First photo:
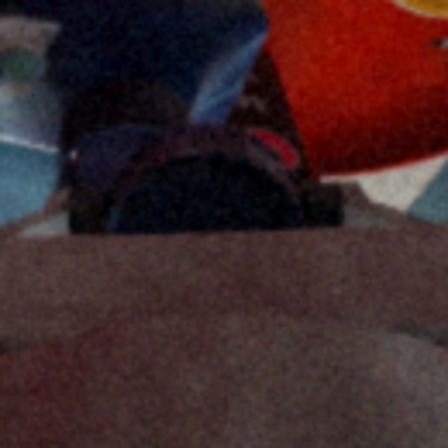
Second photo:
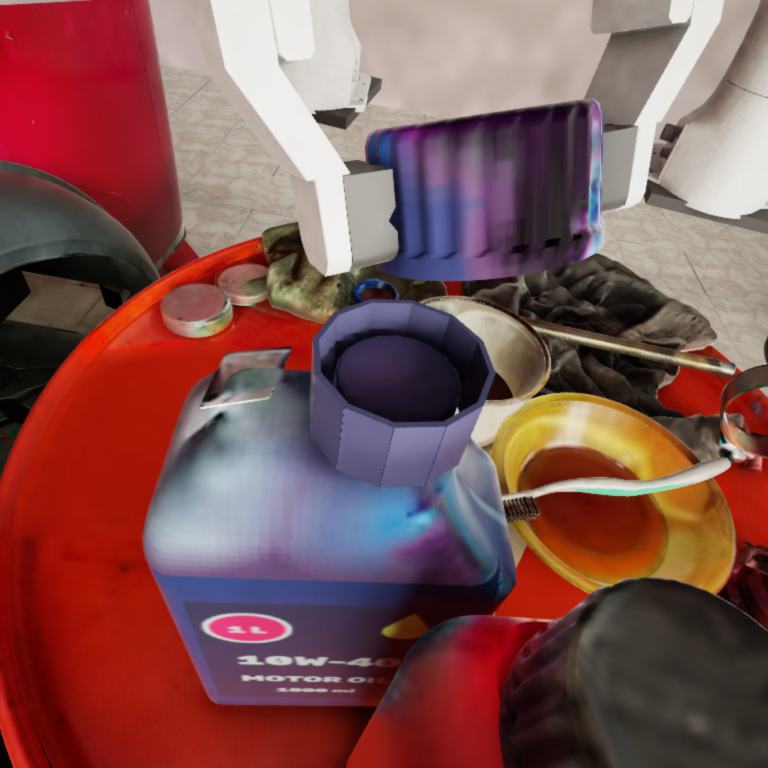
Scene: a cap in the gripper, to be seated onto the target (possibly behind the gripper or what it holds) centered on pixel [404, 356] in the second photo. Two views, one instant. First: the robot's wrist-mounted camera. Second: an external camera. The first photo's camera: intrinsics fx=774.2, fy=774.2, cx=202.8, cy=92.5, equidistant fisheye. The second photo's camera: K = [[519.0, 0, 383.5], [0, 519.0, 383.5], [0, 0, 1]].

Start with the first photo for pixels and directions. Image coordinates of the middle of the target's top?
(130, 185)
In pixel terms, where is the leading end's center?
(206, 215)
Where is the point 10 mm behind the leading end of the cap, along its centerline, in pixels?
(206, 228)
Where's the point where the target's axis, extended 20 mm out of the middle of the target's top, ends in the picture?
(134, 235)
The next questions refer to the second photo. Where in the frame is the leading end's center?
(484, 249)
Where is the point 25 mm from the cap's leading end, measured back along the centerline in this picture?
(478, 123)
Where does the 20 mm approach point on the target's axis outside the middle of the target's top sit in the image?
(420, 285)
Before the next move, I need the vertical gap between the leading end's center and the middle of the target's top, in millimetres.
21.8 mm
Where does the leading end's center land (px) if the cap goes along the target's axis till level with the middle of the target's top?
(460, 324)
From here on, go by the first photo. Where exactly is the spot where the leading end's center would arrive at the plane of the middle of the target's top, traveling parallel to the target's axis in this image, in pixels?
(196, 161)
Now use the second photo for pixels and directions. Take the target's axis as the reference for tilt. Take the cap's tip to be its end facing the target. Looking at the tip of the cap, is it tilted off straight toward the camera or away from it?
Toward
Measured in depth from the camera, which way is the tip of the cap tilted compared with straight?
Toward the camera
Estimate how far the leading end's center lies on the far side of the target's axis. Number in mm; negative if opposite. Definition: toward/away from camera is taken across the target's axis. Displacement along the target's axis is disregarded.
+16.6
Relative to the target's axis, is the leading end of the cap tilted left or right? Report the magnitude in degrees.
right, 19 degrees
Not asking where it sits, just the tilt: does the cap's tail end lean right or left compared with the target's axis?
left
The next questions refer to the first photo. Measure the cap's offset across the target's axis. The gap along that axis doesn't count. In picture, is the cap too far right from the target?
Yes
